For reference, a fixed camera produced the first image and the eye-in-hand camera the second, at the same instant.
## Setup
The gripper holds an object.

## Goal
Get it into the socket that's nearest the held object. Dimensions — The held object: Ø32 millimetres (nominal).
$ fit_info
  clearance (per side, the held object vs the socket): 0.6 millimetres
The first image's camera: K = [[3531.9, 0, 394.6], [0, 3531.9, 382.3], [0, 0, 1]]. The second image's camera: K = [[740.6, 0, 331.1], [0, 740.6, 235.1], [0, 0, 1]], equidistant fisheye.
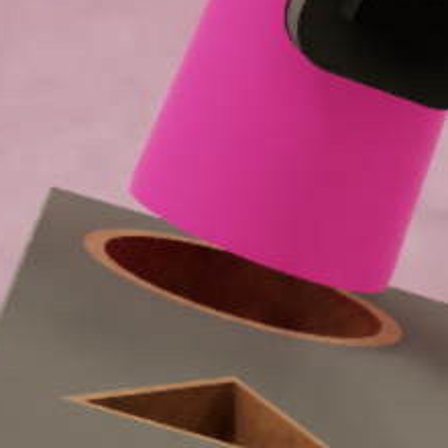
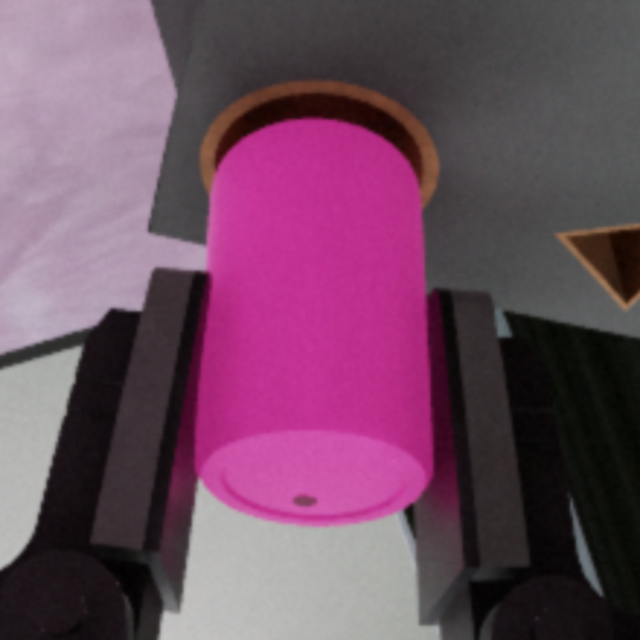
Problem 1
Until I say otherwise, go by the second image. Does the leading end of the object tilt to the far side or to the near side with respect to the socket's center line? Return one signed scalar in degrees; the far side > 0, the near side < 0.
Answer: +5
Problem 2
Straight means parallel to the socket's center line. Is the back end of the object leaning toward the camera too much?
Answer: Yes
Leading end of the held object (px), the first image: x=258, y=236
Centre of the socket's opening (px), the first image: x=243, y=286
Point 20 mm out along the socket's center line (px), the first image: x=294, y=119
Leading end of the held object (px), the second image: x=315, y=201
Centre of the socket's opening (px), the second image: x=318, y=173
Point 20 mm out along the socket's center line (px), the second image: x=313, y=274
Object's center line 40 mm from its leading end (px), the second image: x=306, y=432
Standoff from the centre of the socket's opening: 6 mm
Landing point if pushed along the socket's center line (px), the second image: x=317, y=173
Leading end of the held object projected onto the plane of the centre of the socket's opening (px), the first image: x=243, y=285
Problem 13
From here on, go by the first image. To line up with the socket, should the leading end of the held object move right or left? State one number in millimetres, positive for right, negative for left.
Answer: 0
